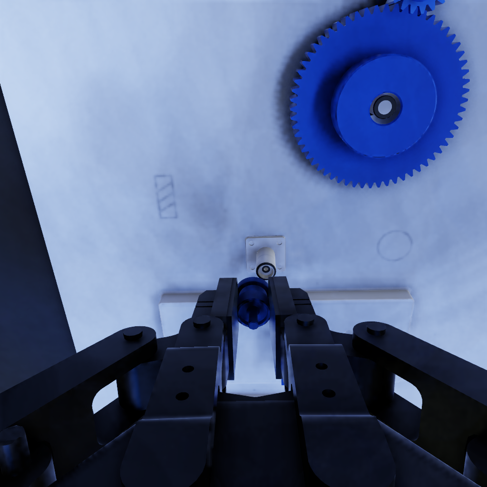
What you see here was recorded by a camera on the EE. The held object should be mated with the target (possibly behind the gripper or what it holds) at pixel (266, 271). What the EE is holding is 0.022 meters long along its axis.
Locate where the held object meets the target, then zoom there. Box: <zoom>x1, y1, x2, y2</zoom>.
<zoom>200, 250, 300, 350</zoom>
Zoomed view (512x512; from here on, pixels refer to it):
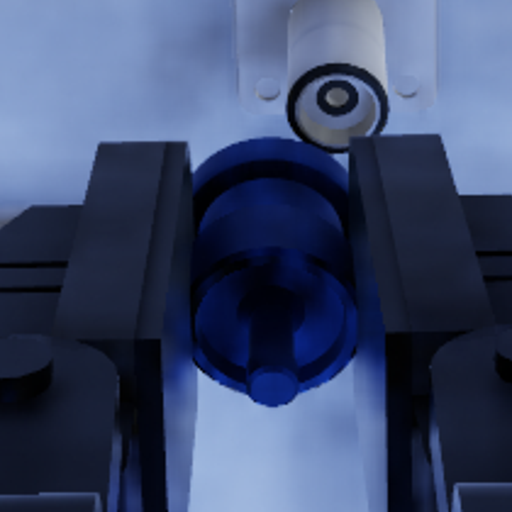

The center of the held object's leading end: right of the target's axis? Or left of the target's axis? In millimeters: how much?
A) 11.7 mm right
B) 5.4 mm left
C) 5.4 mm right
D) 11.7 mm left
B

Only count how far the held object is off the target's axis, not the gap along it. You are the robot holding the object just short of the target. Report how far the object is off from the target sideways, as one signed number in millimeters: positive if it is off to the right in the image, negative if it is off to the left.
-5.4 mm

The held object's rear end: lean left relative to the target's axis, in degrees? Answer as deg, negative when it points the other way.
-1

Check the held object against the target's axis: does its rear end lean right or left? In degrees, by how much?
Right, 1°

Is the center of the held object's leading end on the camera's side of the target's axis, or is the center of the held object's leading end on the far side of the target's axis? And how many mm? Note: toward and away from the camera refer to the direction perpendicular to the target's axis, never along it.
Far side, 6.2 mm

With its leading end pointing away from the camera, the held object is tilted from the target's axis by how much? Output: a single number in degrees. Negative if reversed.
-1

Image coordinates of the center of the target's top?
[337, 111]

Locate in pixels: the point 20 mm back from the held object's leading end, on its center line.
[271, 367]

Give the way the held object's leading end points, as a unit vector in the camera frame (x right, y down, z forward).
[0.02, -0.45, 0.89]

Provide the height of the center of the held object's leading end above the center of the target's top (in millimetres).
5.5 mm

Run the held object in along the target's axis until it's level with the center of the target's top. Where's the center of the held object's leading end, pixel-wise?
[271, 175]

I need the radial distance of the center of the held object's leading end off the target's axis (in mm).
8.2 mm
